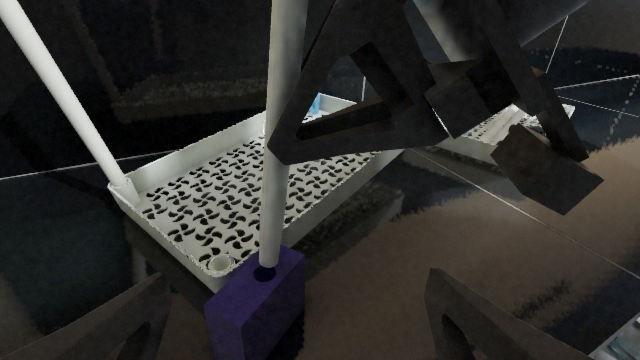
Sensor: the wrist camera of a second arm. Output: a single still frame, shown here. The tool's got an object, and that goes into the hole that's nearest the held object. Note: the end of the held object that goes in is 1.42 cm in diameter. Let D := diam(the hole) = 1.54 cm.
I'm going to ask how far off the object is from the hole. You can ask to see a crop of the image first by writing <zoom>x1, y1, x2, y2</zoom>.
<zoom>220, 210, 320, 310</zoom>
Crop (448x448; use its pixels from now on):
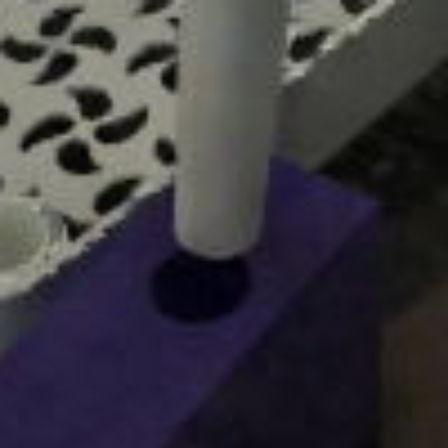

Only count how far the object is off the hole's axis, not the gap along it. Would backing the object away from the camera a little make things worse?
Yes

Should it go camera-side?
Yes.

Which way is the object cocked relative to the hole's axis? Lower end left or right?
Left

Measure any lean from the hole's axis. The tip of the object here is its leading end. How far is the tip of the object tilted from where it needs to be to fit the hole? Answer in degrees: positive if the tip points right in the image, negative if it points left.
-6°

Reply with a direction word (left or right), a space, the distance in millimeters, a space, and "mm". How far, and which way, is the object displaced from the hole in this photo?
right 3 mm

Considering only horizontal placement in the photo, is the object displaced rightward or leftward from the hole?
It's displaced rightward.

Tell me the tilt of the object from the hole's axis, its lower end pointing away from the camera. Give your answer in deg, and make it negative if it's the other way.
+1

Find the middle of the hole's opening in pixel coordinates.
(200, 283)

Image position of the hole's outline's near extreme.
(202, 323)

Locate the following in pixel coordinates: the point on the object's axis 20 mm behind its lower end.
(226, 127)

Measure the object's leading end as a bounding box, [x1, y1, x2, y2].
[173, 199, 260, 262]

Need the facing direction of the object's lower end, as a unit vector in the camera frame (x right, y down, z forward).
[-0.14, 0.85, 0.50]

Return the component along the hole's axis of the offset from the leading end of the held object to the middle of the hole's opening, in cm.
0.8

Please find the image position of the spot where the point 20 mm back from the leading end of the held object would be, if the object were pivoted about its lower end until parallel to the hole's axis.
(211, 125)

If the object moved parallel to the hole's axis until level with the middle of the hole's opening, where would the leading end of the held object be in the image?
(220, 269)

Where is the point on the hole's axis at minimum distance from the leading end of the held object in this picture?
(197, 243)
